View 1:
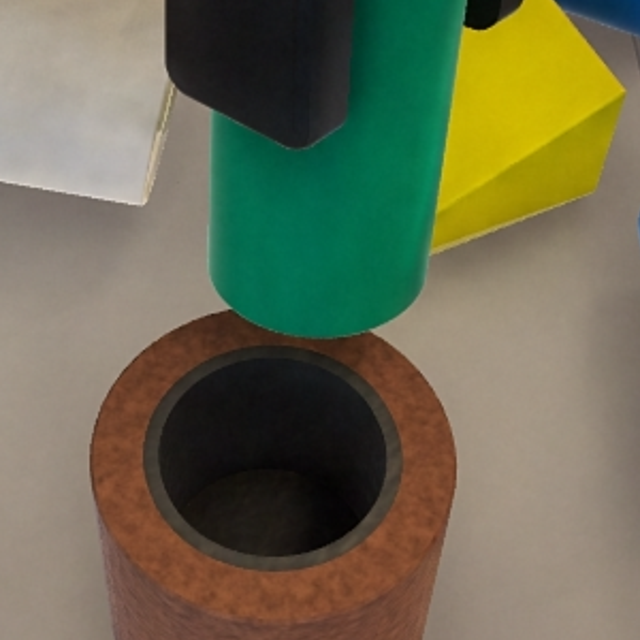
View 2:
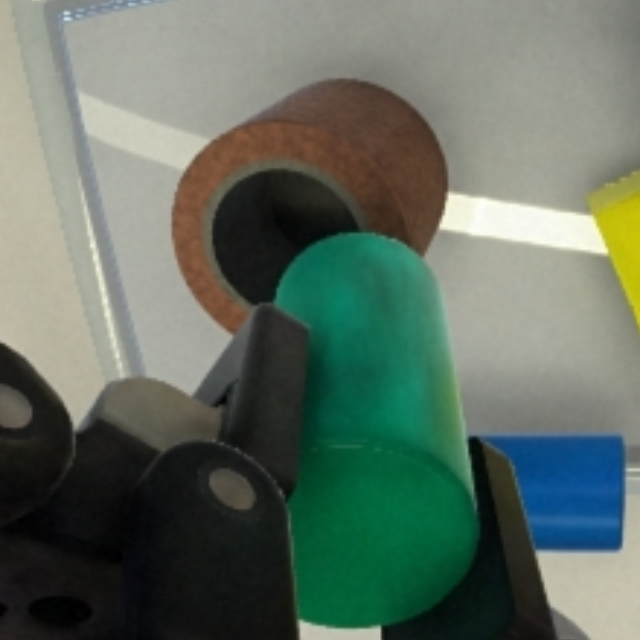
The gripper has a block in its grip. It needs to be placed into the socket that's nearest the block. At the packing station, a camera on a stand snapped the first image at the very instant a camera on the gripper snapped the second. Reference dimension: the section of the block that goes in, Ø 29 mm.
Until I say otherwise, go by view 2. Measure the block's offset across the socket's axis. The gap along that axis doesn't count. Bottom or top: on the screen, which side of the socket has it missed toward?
bottom

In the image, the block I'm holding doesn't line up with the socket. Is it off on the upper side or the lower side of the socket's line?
lower

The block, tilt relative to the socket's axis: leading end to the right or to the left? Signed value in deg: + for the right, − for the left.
-14

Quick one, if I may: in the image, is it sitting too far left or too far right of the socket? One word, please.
right

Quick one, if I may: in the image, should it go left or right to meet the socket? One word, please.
left
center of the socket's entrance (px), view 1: (271, 453)
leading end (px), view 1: (316, 268)
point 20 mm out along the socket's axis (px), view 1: (274, 372)
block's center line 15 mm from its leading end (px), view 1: (323, 177)
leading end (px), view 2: (360, 309)
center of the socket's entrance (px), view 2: (285, 245)
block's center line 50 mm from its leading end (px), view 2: (358, 488)
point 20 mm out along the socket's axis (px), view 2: (247, 286)
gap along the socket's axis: 17 mm
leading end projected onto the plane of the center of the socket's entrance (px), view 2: (381, 273)
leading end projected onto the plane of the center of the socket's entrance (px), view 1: (311, 339)
